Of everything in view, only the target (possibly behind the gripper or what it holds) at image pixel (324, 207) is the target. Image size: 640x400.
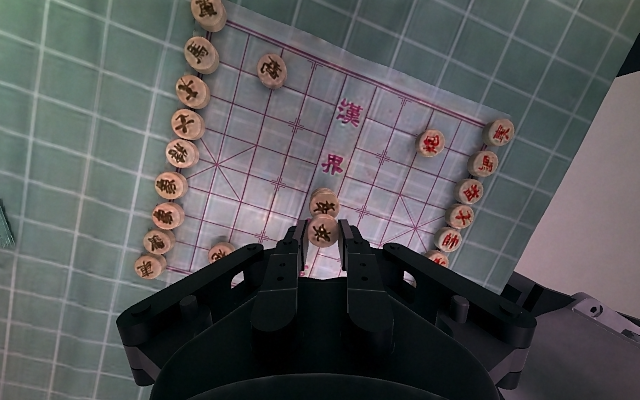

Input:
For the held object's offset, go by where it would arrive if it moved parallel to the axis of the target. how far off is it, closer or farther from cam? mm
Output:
farther, 14.8 mm
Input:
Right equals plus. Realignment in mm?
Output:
5.6 mm
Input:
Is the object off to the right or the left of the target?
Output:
It's off to the left.
